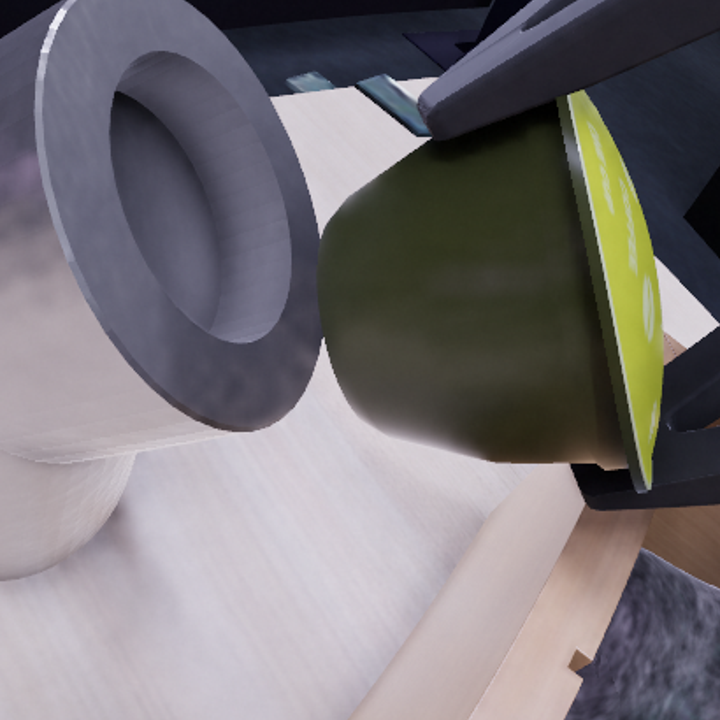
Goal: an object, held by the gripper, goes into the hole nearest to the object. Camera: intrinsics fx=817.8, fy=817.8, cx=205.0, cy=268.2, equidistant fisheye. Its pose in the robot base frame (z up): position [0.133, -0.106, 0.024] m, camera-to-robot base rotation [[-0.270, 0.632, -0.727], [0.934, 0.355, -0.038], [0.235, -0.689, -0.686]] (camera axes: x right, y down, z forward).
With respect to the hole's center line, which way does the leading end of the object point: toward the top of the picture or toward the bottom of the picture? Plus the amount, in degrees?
4° up
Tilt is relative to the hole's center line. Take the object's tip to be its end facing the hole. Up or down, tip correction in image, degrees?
Down 4°
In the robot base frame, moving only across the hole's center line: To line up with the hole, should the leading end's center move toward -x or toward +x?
-x
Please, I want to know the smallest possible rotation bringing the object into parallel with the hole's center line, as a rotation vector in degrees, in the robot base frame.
[4, -1, 1]
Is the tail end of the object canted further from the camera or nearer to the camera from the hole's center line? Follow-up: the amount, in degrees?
1° further
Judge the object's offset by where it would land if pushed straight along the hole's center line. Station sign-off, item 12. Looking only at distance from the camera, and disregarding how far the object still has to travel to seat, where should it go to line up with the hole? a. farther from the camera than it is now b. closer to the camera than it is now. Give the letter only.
a
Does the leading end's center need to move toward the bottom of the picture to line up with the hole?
No
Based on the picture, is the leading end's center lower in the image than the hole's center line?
Yes
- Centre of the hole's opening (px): (212, 192)
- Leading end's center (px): (357, 320)
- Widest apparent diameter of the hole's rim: 307 px
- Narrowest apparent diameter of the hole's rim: 155 px
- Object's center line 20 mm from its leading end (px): (502, 291)
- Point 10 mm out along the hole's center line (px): (269, 170)
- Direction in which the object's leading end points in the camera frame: [-0.83, 0.20, 0.51]
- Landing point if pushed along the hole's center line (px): (246, 349)
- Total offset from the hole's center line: 24 mm
